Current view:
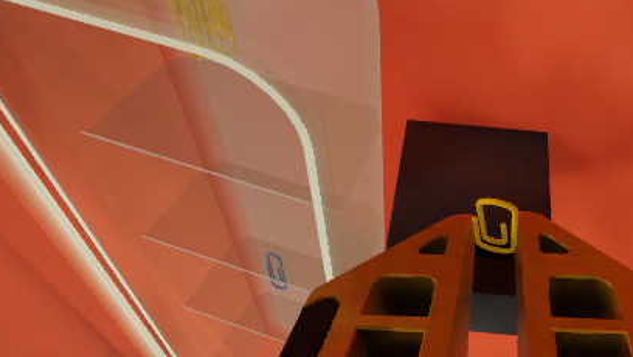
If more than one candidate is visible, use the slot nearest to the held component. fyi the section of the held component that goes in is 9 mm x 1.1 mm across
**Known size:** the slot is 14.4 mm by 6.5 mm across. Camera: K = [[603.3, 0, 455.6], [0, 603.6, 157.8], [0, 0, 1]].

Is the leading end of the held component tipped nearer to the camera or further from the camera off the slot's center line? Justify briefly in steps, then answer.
If it were straight, the held component would be seen about 33° from end-on
It's seen about 14° from end-on
Its back end leans 33 - 14 = 19° nearer to the camera, so its leading end points further from the camera
So: further
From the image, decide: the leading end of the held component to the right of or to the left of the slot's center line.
right
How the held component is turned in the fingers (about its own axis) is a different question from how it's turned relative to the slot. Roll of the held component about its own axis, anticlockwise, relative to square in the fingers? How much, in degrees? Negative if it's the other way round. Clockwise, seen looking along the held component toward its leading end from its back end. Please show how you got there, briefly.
Across its leading end, its midline runs from (481, 247) to (510, 253)
Square in the fingers, that would run from (481, 249) to (510, 250)
So it's rolled about 10° clockwise
So: -10
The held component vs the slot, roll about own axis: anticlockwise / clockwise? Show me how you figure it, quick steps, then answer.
Across its leading end, its midline runs from (481, 247) to (510, 253)
Matched to the slot, that would run from (481, 249) to (510, 250)
So it's rolled about 9° clockwise
So: clockwise
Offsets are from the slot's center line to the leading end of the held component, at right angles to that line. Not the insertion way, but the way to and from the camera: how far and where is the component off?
8.0 mm too close to the camera
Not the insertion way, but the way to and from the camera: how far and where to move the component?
8.0 mm farther from the camera
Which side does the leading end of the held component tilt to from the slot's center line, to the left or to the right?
right
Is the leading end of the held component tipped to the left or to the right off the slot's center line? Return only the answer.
right
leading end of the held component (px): (496, 250)
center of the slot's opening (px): (486, 246)
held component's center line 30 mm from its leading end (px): (492, 209)
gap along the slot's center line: 11.5 mm
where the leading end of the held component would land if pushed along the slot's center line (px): (490, 276)
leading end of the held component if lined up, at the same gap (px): (491, 219)
